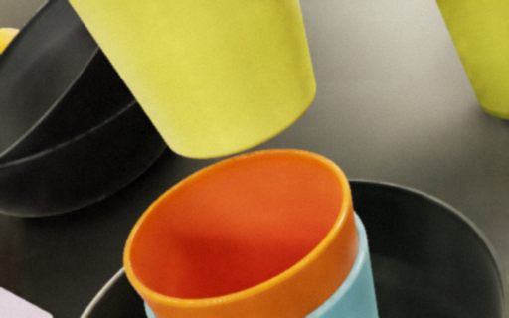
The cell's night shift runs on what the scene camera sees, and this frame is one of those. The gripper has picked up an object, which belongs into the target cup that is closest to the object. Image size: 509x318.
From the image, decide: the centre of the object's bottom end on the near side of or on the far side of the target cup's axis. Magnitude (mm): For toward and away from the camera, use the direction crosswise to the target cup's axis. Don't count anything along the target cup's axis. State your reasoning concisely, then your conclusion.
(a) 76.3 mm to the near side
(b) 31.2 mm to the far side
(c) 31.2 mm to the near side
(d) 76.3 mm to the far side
Lower end at (242, 114), target cup at (233, 218)
Gap along the axis ≈ 17.9 mm
Pushed straight in, it lands at (258, 156)
Its miss has a component of 48.3 px to the far side
Scale that way ≈ 1.55 px/mm
Offset = 48.3 / 1.55 = 31.2 mm
So: b
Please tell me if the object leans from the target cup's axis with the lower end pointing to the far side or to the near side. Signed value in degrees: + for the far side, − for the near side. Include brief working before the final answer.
If it were straight, the object would be seen about 62° from end-on
It's seen about 65° from end-on
Its top leans 65 - 62 = 3° to the far side, so its lower end points to the near side
So: -3
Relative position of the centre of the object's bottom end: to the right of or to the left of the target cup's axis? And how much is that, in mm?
Right, 15.7 mm
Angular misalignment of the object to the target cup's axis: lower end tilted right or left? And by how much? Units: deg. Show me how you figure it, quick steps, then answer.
Lower end at (242, 114)
30 mm back along its center line: (209, 38)
If it were straight, that would be at (212, 39)
The difference has a component of 2.1 px left
At about 3.04 px/mm, that's 2.1 / 3.04 = 0.7 mm
Its top leans asin(0.7 / 30) = 1° that way, so its lower end points right
So: Right, 1°
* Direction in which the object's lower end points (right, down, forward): [0.35, 0.81, 0.47]
